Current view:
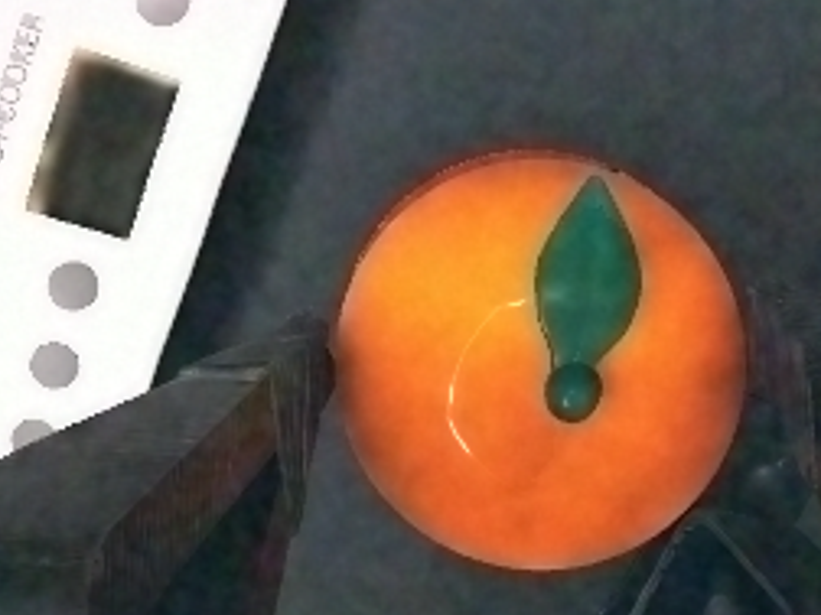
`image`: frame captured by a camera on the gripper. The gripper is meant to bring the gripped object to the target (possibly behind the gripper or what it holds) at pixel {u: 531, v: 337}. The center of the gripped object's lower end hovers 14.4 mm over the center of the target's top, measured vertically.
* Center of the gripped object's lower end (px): (539, 363)
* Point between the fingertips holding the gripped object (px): (539, 315)
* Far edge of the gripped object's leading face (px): (597, 545)
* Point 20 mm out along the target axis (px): (543, 378)
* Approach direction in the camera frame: [-0.09, -0.25, 0.96]
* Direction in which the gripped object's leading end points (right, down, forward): [-0.10, -0.10, 0.99]
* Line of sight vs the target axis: 18 degrees
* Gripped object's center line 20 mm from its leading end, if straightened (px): (554, 412)
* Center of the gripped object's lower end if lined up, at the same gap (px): (539, 366)
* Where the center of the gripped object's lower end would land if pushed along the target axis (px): (531, 335)
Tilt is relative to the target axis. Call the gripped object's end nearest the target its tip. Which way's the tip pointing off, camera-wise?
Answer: Away from the camera.
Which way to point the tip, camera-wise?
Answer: Toward the camera.
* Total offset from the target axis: 0 mm
